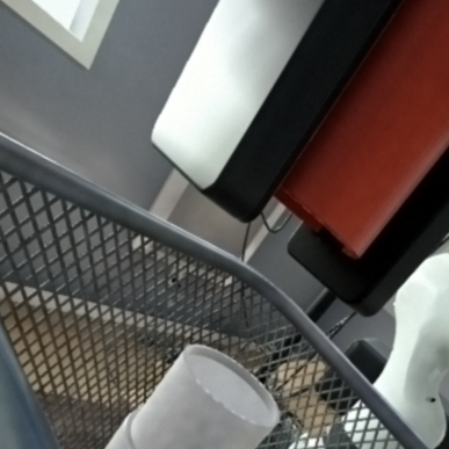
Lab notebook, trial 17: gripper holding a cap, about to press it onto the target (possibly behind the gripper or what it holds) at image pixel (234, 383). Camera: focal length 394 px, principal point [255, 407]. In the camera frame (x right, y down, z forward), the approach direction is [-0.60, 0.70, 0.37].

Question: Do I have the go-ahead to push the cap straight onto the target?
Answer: No. Shift the cap 11.0 mm to the right and 5.2 mm further from the camera. Then push it straight on.
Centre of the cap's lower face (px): [288, 203]
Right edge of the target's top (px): [280, 418]
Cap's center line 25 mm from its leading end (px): [412, 25]
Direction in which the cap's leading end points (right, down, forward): [-0.60, 0.72, 0.35]
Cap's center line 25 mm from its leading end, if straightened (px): [415, 24]
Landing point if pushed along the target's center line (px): [180, 355]
